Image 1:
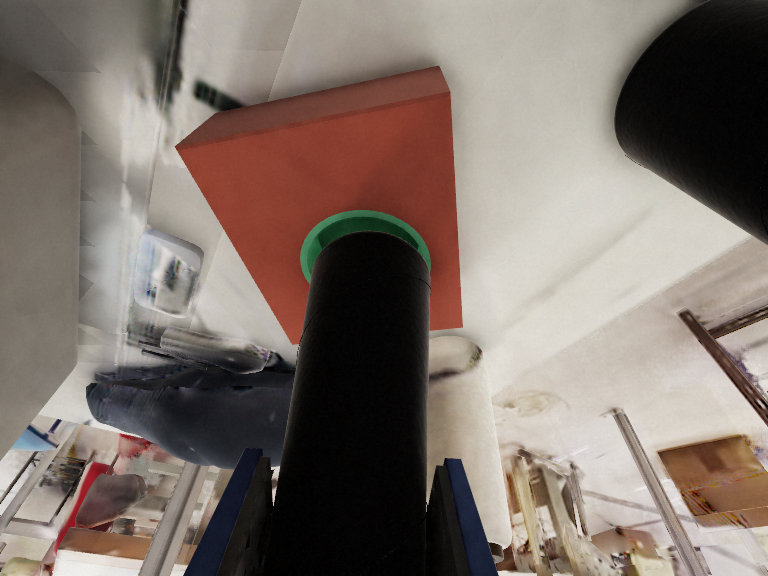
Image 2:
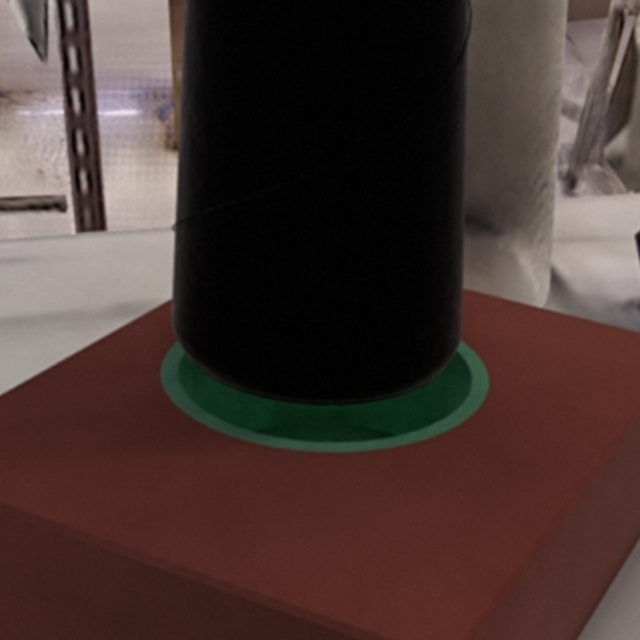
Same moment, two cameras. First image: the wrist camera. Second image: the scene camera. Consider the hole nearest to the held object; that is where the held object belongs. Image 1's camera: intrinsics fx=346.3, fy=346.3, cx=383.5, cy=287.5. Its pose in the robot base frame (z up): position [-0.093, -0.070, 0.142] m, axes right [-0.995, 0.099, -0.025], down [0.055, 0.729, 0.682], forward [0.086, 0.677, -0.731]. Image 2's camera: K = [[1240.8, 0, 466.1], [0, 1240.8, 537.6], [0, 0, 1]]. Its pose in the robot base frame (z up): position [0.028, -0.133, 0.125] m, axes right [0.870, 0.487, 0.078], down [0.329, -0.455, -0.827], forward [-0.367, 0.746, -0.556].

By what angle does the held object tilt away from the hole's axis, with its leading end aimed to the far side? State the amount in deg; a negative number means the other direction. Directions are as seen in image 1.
-0.8
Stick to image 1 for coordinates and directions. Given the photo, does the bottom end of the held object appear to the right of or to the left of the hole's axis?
right
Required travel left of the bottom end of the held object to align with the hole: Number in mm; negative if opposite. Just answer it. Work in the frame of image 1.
3
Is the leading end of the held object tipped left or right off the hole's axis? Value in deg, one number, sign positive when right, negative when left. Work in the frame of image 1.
0.6
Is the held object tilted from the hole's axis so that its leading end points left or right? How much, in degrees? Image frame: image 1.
right, 0.6°
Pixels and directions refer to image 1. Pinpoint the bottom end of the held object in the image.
(371, 273)
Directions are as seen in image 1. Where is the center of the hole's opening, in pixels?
(366, 267)
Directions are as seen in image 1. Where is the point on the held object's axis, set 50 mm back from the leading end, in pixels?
(361, 386)
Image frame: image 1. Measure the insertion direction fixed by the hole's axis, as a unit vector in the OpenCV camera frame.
[0.03, -0.68, 0.73]
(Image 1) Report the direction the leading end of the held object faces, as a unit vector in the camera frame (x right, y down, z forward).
[0.04, -0.69, 0.72]
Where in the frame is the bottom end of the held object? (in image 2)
(318, 346)
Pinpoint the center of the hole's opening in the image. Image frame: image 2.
(326, 369)
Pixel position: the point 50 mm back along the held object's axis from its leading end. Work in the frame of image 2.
(328, 18)
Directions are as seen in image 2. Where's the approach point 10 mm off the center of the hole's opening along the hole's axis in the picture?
(327, 311)
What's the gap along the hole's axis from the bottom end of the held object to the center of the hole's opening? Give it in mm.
3 mm
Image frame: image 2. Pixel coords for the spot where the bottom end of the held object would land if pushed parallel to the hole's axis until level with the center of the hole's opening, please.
(317, 363)
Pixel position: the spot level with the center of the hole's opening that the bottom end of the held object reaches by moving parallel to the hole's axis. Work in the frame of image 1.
(372, 269)
